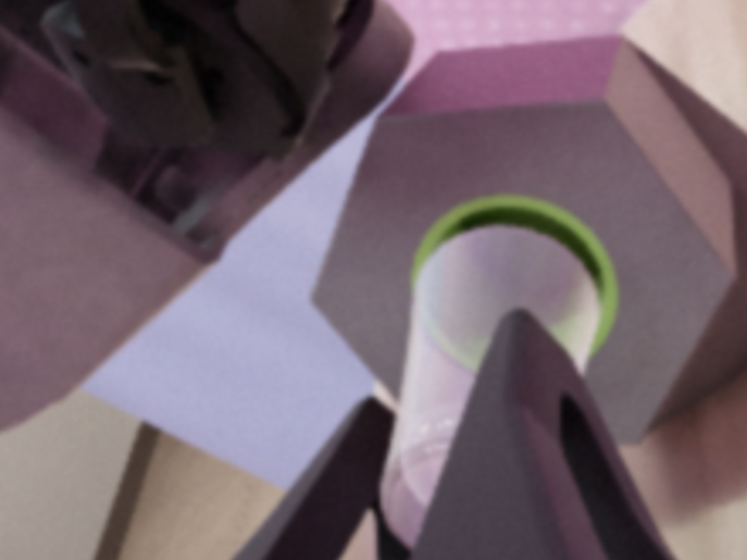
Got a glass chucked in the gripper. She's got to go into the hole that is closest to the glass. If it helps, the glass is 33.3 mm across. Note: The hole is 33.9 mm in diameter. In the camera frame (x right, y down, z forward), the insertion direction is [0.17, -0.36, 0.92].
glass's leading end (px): (505, 308)
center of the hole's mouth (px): (513, 292)
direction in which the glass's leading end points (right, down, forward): [0.11, -0.43, 0.90]
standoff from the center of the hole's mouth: 7.5 mm
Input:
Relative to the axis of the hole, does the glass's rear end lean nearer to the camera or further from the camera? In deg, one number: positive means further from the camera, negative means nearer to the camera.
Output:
3
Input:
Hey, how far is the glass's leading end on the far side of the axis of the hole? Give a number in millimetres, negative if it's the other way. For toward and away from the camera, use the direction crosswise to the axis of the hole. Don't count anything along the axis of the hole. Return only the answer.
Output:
-0.5
